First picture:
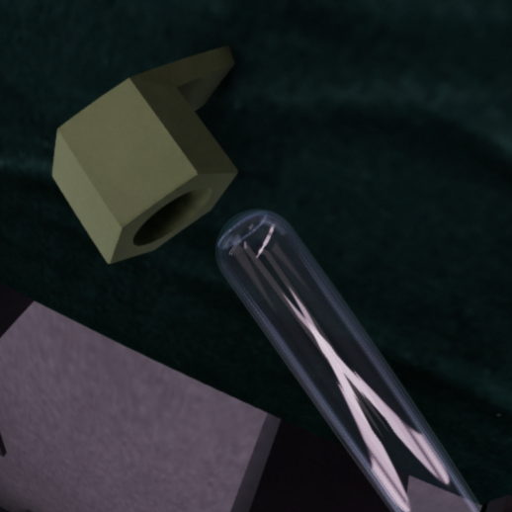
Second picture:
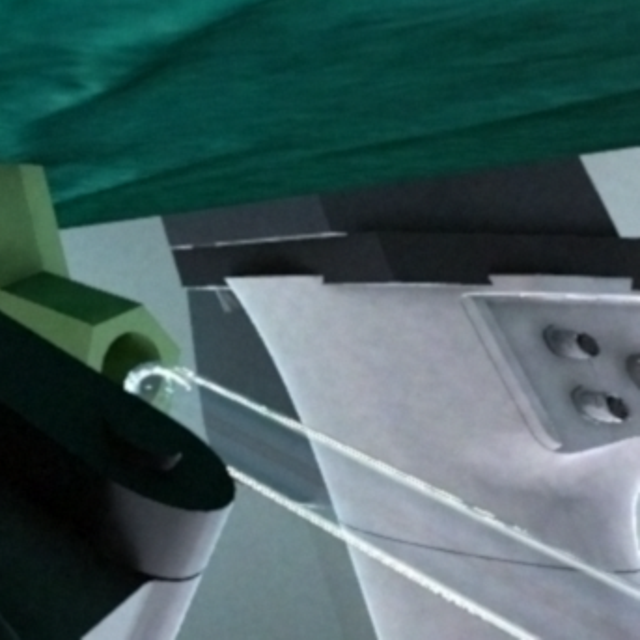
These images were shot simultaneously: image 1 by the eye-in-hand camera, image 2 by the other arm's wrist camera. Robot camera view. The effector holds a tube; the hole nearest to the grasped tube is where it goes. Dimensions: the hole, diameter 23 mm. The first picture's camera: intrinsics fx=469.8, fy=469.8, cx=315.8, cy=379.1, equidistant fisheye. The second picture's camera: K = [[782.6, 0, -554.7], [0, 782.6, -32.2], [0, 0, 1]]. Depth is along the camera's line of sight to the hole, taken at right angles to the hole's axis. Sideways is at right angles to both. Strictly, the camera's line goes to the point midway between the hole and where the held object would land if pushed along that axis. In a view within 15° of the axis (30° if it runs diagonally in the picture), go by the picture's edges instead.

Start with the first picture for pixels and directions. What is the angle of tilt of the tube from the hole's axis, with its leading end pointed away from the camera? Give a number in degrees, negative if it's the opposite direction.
5.4

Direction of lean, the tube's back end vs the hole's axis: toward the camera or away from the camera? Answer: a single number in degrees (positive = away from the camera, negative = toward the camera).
-5.4

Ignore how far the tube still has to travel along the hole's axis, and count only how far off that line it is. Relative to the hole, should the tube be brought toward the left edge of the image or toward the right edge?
It should be brought toward the left edge.

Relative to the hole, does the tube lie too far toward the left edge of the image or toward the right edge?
It lies too far toward the right edge.

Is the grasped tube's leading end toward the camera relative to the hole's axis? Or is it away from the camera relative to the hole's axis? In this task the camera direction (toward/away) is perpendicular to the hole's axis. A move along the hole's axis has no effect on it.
Toward
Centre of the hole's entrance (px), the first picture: (172, 217)
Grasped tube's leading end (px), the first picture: (234, 218)
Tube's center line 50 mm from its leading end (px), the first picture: (360, 397)
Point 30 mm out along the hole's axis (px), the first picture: (241, 315)
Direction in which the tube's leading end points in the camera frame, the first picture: [-0.57, -0.81, -0.08]
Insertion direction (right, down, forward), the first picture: [-0.57, -0.81, -0.18]
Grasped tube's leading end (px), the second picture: (136, 382)
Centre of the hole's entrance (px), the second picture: (132, 371)
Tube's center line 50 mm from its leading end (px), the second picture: (378, 509)
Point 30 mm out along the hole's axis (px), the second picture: (258, 424)
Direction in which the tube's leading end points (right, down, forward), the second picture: [-0.16, -0.01, 0.99]
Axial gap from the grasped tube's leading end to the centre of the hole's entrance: 10.8 mm
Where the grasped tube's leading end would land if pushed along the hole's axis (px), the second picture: (95, 365)
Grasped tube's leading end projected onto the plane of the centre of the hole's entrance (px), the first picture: (208, 182)

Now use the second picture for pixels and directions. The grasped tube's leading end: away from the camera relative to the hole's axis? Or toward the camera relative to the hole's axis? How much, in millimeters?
Toward, 13.4 mm

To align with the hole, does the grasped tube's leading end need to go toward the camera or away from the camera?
Away

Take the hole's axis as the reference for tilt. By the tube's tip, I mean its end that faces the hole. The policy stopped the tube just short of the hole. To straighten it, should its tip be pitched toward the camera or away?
Its tip should be pitched toward the camera.

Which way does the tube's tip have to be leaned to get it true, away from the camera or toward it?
Toward
